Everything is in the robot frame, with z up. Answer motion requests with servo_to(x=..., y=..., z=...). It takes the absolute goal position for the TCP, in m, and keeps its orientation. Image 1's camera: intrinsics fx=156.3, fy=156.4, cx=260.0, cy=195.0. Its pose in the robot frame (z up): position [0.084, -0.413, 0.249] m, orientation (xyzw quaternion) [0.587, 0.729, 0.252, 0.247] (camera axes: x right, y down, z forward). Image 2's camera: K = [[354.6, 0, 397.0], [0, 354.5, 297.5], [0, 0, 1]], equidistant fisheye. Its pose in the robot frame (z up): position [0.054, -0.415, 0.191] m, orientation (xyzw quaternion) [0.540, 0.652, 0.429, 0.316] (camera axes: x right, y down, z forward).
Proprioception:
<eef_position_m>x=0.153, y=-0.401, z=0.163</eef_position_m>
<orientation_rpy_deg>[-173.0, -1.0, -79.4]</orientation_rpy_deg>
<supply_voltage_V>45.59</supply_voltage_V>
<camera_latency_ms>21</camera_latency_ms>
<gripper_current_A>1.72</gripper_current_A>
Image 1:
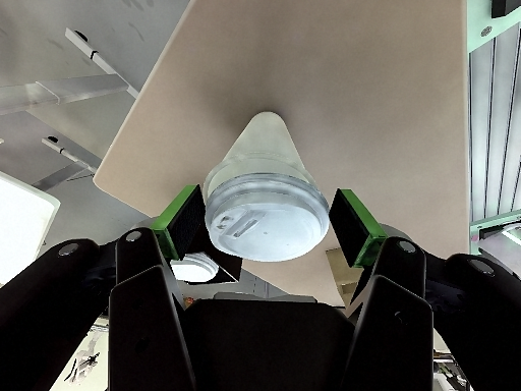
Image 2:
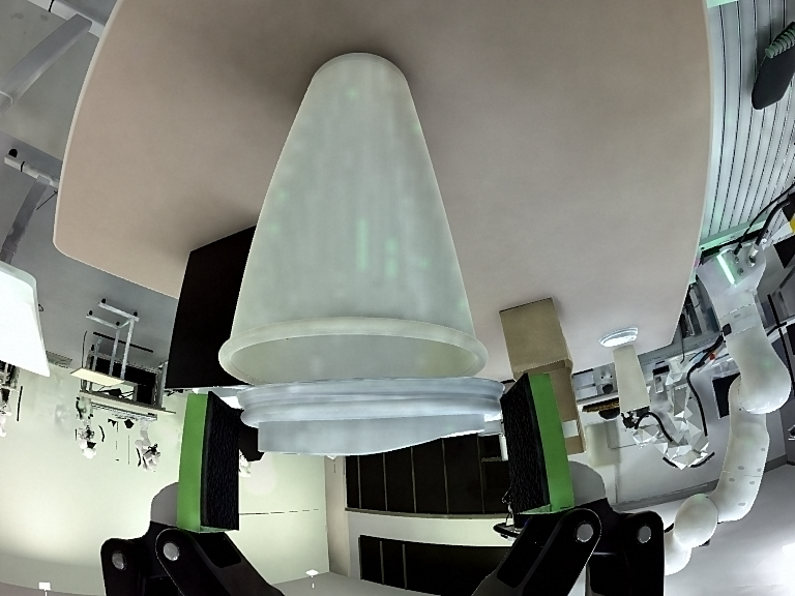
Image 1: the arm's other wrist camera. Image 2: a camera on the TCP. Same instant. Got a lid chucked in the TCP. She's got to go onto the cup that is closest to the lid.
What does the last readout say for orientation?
[-173.0, -1.0, -79.4]
